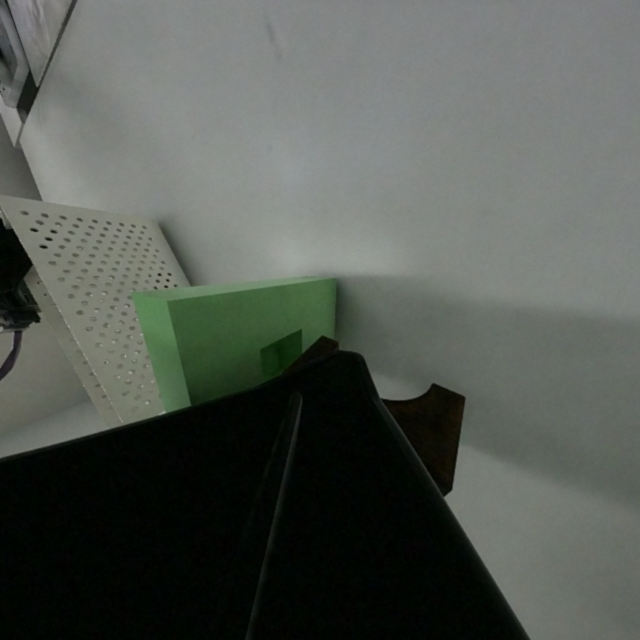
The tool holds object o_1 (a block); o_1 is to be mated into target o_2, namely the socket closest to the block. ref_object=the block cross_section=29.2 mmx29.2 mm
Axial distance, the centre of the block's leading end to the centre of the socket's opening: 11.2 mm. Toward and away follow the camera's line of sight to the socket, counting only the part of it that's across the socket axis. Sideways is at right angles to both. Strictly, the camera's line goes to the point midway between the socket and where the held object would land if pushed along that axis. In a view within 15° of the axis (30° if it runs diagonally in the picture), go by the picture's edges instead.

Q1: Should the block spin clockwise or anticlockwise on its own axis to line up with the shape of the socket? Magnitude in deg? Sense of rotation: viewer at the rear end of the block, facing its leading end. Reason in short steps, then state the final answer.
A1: Across its leading end, its midline runs from [285, 395] to [324, 354]
Matched to the socket, that would run from [284, 388] to [323, 361]
So it's rolled about 18° anticlockwise
Answer: clockwise, 18°
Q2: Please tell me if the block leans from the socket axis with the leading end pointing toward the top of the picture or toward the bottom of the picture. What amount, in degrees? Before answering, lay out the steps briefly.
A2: Leading end at [306, 373]
50 mm back along its center line: [414, 438]
If it were straight, that would be at [420, 414]
The difference has a component of 24.7 px toward the bottom of the picture
At about 3.03 px/mm, that's 24.7 / 3.03 = 8.2 mm
Its rear end leans asin(8.2 / 50) = 9° that way, so its leading end points toward the top of the picture
Answer: up, 9°
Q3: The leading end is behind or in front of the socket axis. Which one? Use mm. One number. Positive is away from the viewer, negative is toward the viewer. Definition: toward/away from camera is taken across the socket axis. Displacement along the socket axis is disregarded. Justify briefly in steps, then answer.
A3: Leading end at [306, 373], socket at [285, 364]
Gap along the axis ≈ 11.2 mm
Pushed straight in, it lands at [288, 366]
Its miss has a component of 4.1 px away from the viewer
Scale that way ≈ 1.11 px/mm
Offset = 4.1 / 1.11 = 3.7 mm
Answer: 3.7
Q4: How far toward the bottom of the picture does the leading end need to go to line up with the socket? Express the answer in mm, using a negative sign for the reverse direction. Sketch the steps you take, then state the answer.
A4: Leading end at [306, 373], socket at [285, 364]
Gap along the axis ≈ 11.2 mm
Pushed straight in, it lands at [288, 366]
Its miss has a component of 0.7 px toward the bottom of the picture
Scale that way ≈ 2.03 px/mm
Offset = 0.7 / 2.03 = 0.3 mm
Answer: -0.3
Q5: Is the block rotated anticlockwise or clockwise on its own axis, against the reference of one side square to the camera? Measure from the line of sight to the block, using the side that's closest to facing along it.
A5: clockwise
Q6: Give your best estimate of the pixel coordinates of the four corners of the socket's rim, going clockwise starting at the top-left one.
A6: [259, 349], [302, 328], [302, 375], [265, 408]
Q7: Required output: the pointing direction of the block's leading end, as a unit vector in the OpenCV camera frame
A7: [-0.80, -0.30, 0.52]
